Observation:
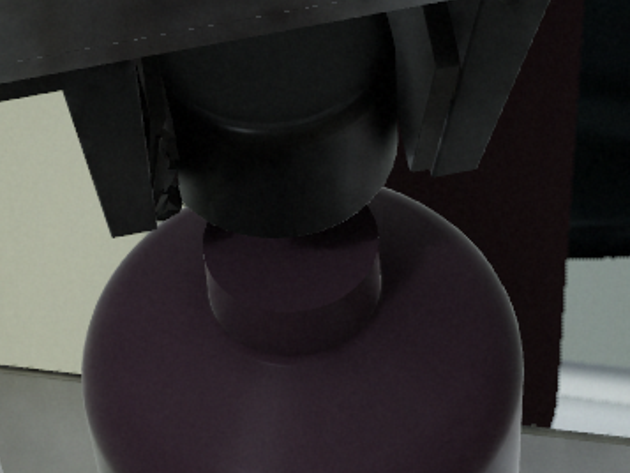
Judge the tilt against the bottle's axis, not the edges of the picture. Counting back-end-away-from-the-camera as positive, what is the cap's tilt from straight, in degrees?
-2.3 degrees
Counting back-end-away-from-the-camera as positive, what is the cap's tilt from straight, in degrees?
-2.3 degrees
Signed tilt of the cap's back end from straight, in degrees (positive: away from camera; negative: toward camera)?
-2.3°
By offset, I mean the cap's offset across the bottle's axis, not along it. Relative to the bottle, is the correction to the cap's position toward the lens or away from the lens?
Toward the lens
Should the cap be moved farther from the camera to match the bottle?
No
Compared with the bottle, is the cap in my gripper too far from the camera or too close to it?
It's too far from the camera.
